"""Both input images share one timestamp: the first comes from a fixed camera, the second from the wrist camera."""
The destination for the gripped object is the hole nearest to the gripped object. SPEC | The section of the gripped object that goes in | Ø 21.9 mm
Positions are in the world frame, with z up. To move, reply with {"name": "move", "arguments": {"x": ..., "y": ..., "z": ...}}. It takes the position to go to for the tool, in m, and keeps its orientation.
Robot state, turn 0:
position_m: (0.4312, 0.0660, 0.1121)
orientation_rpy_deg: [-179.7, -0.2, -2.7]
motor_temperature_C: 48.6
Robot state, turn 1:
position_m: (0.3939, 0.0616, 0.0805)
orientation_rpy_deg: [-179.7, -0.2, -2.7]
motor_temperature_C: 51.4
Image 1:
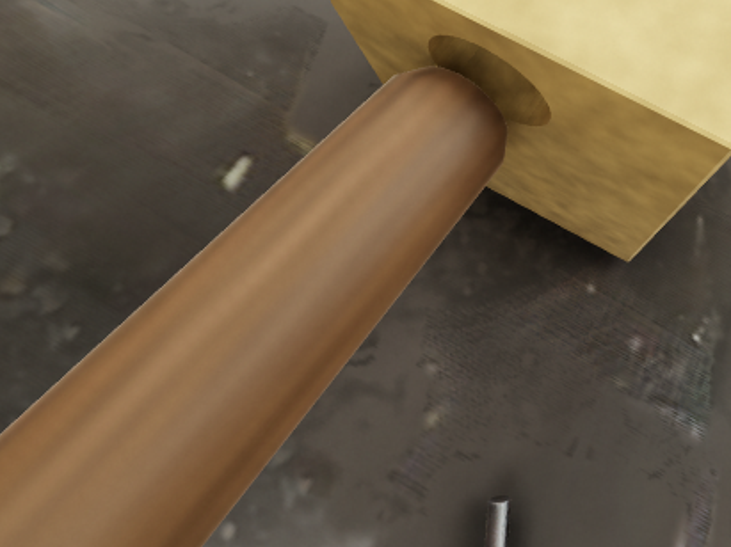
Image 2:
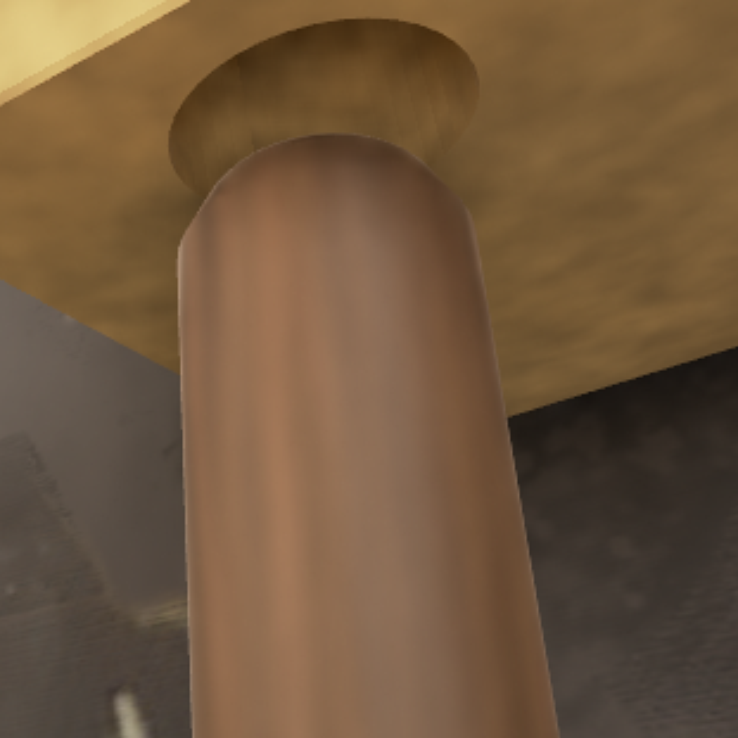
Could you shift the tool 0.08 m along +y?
{"name": "move", "arguments": {"x": 0.3939, "y": 0.1416, "z": 0.0805}}
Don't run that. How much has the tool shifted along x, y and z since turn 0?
(-0.0373, -0.0044, -0.0316)
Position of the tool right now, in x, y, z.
(0.3939, 0.0616, 0.0805)
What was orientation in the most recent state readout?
[-179.7, -0.2, -2.7]
